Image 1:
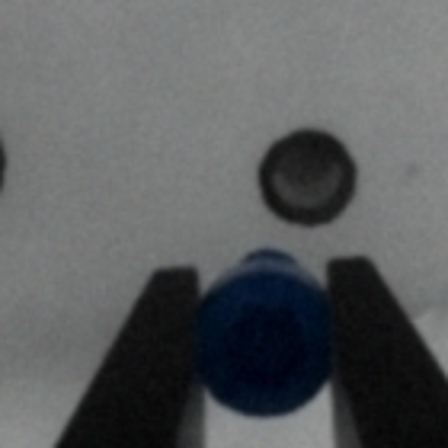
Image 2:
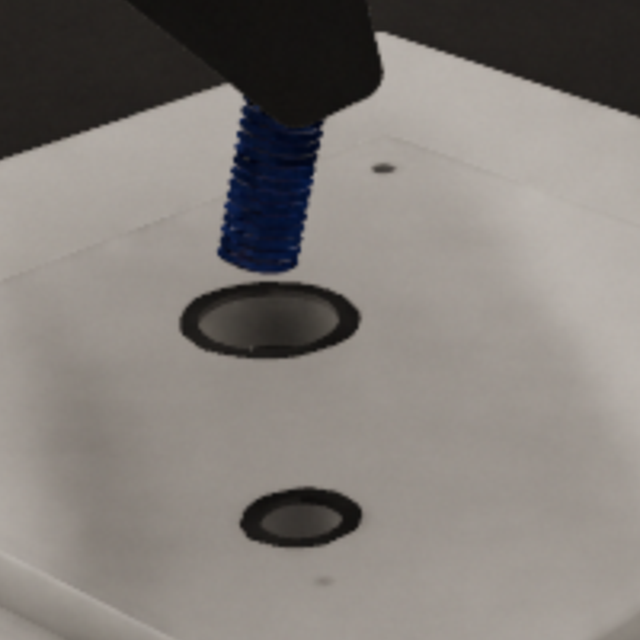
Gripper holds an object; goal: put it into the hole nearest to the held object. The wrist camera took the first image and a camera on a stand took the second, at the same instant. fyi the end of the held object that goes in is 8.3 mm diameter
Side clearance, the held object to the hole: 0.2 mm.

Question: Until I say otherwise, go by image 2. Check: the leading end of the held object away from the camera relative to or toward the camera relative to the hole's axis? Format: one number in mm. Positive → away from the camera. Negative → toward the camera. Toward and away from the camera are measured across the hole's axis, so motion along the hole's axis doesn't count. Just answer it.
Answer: 5.6
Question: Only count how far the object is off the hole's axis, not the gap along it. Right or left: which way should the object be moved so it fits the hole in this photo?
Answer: right
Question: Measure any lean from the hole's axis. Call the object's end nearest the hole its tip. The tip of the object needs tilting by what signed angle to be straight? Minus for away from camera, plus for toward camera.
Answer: -2.6°
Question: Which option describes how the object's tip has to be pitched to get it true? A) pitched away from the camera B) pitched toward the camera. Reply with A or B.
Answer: A
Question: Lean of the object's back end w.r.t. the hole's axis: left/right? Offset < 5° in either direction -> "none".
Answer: Right
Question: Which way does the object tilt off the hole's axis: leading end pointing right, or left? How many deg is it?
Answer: Left, 14.1°
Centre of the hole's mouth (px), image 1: (307, 178)
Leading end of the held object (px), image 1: (267, 286)
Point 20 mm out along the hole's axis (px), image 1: (316, 238)
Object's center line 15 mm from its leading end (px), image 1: (267, 313)
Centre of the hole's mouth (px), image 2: (301, 517)
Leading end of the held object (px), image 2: (257, 259)
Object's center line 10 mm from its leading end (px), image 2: (274, 170)
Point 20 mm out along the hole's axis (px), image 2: (289, 353)
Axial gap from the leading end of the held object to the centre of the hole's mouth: 28.2 mm
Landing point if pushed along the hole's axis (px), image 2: (276, 493)
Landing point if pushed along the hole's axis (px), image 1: (262, 194)
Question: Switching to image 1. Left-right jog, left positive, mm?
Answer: -6.0 mm
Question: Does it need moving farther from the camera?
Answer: No.
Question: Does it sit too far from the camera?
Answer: Yes.
